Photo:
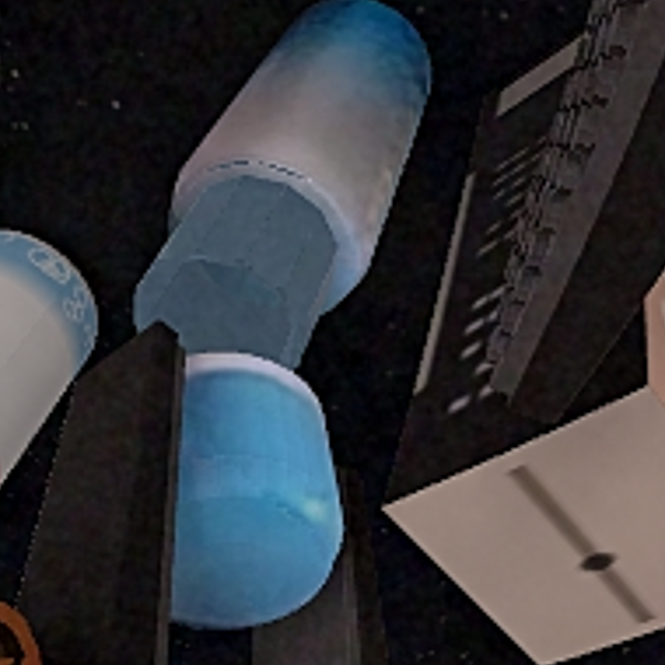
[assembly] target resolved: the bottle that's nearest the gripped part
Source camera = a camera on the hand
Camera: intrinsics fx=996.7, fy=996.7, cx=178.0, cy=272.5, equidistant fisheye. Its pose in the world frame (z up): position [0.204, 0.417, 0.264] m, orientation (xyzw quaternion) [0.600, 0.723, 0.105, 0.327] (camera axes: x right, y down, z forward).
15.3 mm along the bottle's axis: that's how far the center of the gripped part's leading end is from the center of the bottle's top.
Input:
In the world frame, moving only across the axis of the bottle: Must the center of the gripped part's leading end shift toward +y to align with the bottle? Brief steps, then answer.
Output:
Move to the right ≈ -9.2 mm, along [0.25, 0.97, 0.00]
Move away from the viewer ≈ -9.3 mm, along [0.97, -0.25, 0.00]
y: -9.2 × 0.97 + -9.3 × -0.25 = -6.6 mm
=> no
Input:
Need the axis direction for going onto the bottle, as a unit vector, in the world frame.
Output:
[0.00, 0.00, -1.00]
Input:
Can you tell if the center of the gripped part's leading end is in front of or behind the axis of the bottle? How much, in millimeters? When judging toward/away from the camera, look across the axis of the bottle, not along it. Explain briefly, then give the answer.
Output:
Leading end at (216, 437), bottle at (215, 328)
Gap along the axis ≈ 15.3 mm
Pushed straight on, it lands at (242, 383)
Its miss has a component of 36.6 px away from the viewer
Scale that way ≈ 3.94 px/mm
Offset = 36.6 / 3.94 = 9.3 mm
=> behind, 9.3 mm
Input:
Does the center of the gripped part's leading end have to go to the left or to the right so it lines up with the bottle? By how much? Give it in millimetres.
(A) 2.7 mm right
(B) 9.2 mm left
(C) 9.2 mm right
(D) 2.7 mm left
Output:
B
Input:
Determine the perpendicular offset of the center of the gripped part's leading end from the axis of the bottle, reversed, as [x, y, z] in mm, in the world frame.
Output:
[-11.3, -6.6, 0.0]
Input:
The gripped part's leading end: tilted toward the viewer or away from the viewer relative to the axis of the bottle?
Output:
away
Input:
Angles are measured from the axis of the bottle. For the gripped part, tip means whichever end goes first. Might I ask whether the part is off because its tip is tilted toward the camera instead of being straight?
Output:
No
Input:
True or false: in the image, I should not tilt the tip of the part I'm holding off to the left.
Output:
True
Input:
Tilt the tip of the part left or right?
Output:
Right
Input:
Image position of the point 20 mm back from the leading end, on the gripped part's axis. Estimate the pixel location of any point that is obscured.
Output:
(223, 520)
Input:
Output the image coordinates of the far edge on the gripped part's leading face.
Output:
(183, 509)
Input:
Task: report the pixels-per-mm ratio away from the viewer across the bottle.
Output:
4.1
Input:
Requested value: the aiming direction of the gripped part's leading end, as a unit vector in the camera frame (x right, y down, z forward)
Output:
[-0.02, -0.55, 0.83]
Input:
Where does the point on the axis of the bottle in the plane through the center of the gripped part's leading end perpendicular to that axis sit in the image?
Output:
(186, 381)
